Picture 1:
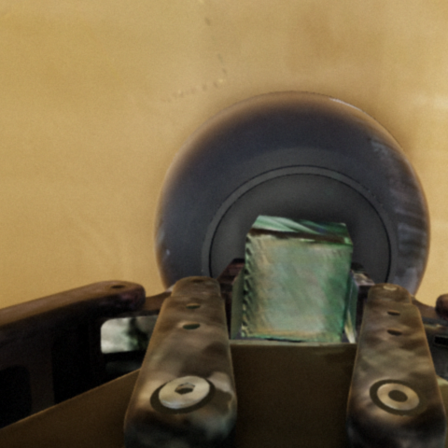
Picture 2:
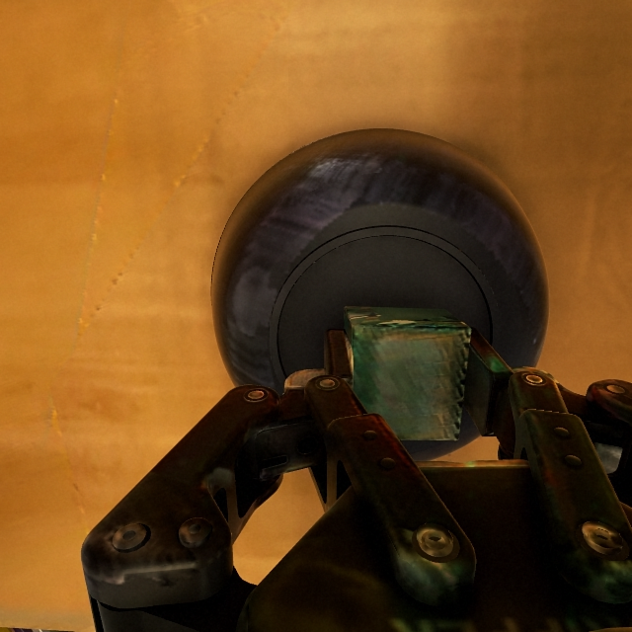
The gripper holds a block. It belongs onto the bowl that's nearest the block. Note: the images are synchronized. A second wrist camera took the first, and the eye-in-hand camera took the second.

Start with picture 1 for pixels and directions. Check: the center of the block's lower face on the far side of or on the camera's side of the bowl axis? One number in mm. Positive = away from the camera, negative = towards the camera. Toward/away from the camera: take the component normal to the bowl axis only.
-4

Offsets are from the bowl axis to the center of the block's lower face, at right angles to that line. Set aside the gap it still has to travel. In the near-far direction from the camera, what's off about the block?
It's too near the camera.

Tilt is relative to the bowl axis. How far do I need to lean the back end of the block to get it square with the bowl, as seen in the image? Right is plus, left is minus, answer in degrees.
5°

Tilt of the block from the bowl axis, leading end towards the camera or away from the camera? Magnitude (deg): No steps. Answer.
0 deg

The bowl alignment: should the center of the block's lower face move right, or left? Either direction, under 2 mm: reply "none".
right
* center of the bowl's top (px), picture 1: [305, 262]
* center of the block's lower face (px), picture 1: [299, 263]
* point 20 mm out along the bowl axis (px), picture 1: [309, 278]
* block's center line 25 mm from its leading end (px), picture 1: [297, 286]
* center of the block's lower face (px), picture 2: [391, 357]
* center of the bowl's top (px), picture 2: [379, 341]
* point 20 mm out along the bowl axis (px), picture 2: [383, 360]
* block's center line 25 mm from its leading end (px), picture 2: [404, 383]
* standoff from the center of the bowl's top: 10 mm
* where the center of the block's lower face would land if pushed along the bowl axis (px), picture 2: [389, 348]
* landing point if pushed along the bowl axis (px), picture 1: [298, 256]
